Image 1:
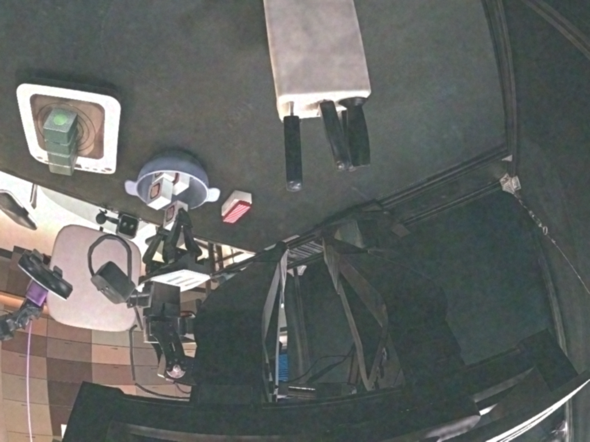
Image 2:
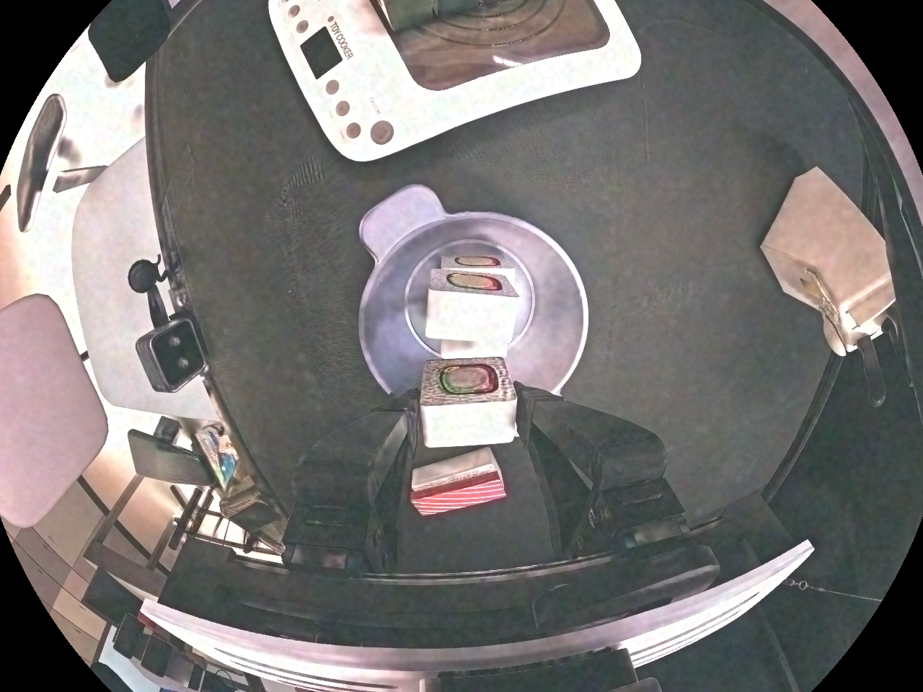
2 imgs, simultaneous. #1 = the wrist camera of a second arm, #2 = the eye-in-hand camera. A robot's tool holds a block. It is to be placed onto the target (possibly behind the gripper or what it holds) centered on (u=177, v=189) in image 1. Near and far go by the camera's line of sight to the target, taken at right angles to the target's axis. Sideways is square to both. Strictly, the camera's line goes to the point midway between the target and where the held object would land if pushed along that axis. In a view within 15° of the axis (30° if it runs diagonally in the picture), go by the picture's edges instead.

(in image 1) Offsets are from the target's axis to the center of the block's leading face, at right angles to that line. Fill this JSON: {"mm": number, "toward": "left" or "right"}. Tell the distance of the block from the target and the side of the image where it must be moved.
{"mm": 1.7, "toward": "left"}
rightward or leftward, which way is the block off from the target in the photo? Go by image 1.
rightward
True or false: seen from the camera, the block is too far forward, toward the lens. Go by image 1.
False
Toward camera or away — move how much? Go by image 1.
9.8 mm toward the camera.
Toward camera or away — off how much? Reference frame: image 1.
9.8 mm away from the camera.
